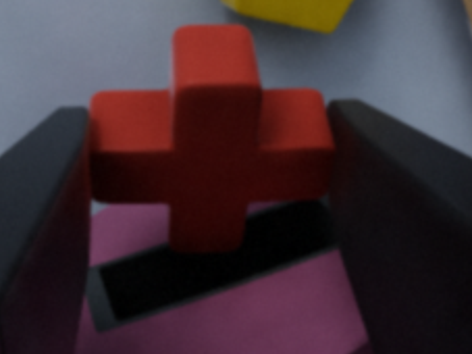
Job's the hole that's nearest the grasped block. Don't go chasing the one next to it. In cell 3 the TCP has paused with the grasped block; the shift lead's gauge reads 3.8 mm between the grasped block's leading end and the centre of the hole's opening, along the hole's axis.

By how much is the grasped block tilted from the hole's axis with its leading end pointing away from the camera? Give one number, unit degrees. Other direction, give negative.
21.3
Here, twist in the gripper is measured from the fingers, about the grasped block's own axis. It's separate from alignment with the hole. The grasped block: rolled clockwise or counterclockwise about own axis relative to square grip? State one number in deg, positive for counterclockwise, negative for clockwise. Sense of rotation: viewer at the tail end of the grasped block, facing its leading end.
-1.0
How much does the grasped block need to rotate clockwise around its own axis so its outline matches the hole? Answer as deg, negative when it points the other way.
-14.8
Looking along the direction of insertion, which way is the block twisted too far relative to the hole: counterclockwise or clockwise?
clockwise
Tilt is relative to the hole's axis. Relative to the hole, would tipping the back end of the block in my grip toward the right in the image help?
No
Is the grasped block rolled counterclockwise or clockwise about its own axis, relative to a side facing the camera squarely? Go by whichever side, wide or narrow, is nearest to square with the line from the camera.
Counterclockwise
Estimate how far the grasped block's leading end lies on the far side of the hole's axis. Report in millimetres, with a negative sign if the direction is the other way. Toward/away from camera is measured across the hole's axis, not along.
4.1
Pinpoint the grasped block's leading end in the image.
(202, 223)
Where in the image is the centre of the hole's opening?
(223, 255)
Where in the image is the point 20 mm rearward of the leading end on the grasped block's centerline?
(210, 127)
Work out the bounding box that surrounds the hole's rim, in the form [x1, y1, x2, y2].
[97, 194, 355, 322]
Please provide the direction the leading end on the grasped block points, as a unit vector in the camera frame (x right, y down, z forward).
[0.02, 0.81, 0.59]
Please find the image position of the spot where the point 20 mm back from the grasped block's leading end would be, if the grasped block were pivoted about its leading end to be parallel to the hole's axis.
(173, 103)
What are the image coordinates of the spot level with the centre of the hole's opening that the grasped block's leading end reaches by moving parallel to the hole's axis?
(207, 244)
